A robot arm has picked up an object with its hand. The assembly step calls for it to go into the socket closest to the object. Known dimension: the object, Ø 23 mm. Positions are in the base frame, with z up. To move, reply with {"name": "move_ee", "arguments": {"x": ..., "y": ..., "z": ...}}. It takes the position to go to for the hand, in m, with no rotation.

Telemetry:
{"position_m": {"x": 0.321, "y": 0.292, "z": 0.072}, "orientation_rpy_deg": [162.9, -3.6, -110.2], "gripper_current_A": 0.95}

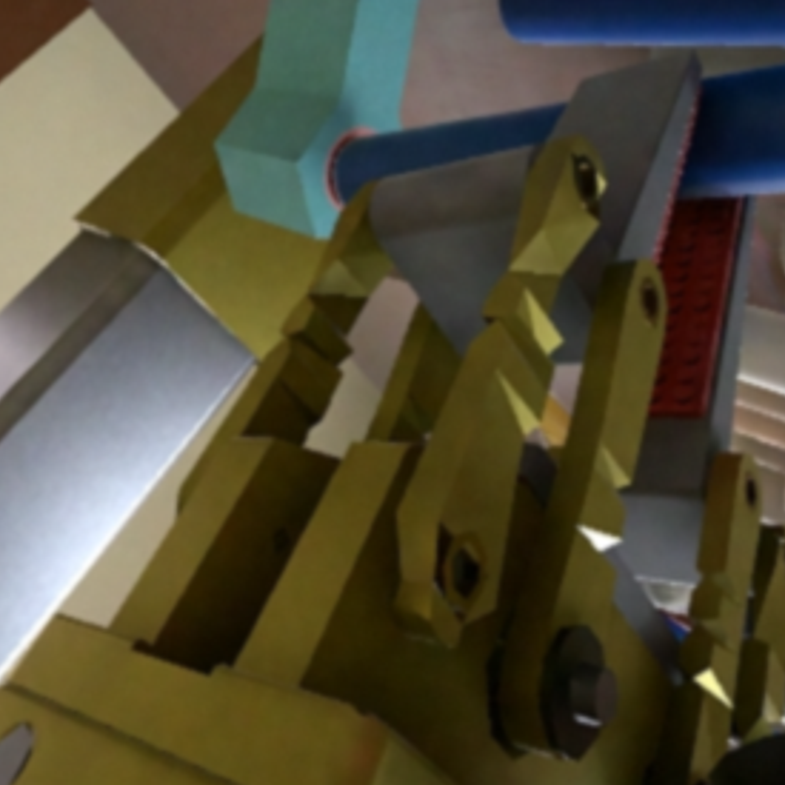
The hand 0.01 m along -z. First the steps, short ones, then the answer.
Now at {"x": 0.321, "y": 0.292, "z": 0.072}
Move by {"x": 0.000, "y": 0.000, "z": -0.010}
x: 0.321 + 0.000 = 0.321
y: 0.292 + 0.000 = 0.292
z: 0.072 - 0.010 = 0.062
=> {"name": "move_ee", "arguments": {"x": 0.321, "y": 0.292, "z": 0.062}}
